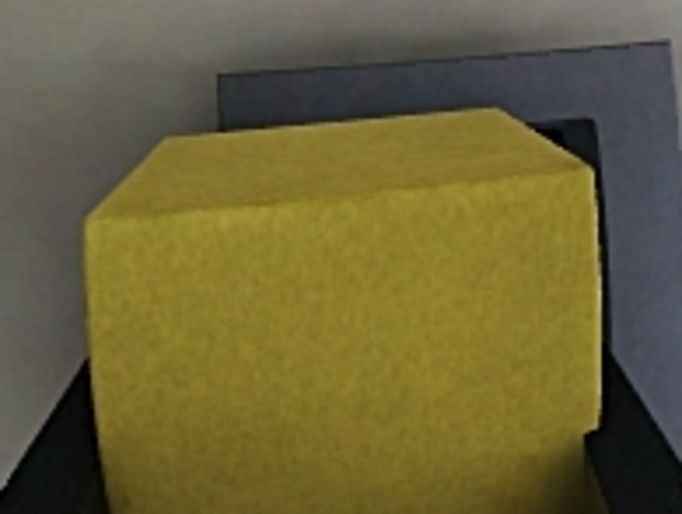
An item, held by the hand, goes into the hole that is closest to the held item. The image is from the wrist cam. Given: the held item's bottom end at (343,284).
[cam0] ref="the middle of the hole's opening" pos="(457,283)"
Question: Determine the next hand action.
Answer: Swing the item's back end 13° up in the image, pivoting on its leading end. Shift the item 24.2 mm right and 2.8 mm down in the image. Then slide it straight in.
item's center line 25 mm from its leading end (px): (346,337)
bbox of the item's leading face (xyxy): [155, 104, 514, 437]
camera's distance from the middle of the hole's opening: 18.5 cm

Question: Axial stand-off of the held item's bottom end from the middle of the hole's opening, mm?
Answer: Hard to tell when looking along the axis: roughly 19 to 38 mm. A side view would help.
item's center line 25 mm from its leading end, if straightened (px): (343,302)
